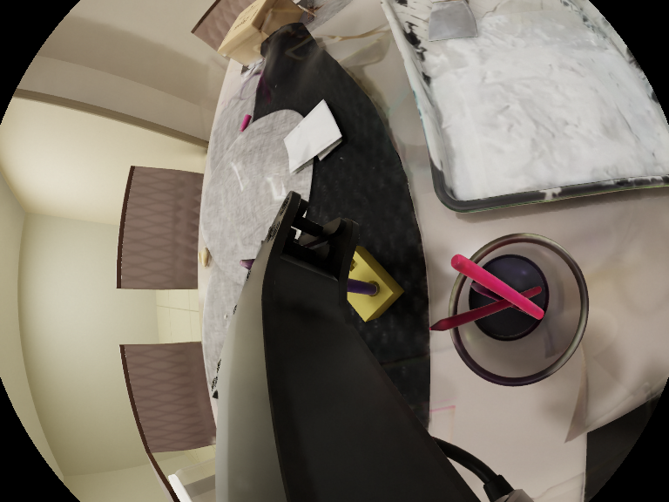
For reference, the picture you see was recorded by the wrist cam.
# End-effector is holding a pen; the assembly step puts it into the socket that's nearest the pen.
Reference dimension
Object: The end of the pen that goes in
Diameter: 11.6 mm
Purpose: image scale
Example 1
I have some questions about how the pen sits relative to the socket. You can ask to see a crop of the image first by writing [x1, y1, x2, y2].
[320, 240, 420, 340]
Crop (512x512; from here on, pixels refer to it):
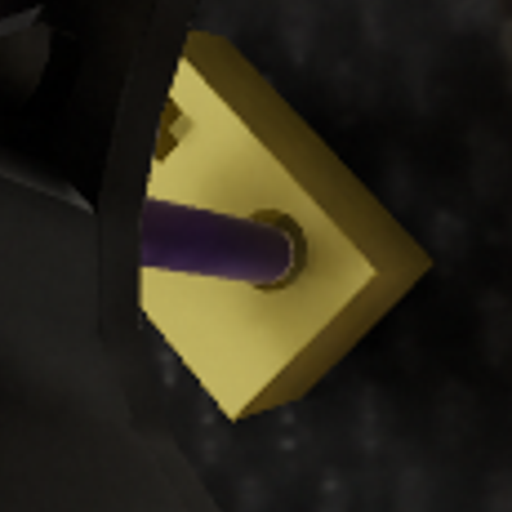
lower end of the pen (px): (273, 255)
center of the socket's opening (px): (269, 250)
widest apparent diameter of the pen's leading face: 54 px
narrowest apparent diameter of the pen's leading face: 46 px
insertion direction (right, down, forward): [0.58, 0.09, 0.81]
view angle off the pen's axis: 30°
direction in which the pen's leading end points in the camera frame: [0.62, 0.21, 0.76]
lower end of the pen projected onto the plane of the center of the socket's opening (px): (282, 254)
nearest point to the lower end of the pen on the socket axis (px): (260, 251)
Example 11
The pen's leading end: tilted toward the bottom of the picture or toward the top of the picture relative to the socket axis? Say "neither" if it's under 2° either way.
down
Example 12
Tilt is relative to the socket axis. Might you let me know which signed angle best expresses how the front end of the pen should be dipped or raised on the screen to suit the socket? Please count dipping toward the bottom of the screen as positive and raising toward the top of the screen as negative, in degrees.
-8°
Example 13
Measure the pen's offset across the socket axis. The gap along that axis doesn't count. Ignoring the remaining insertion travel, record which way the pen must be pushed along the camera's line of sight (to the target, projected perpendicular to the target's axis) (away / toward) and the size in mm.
Away, 2.7 mm
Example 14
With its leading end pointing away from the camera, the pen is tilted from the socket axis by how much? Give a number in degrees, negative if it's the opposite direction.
-2
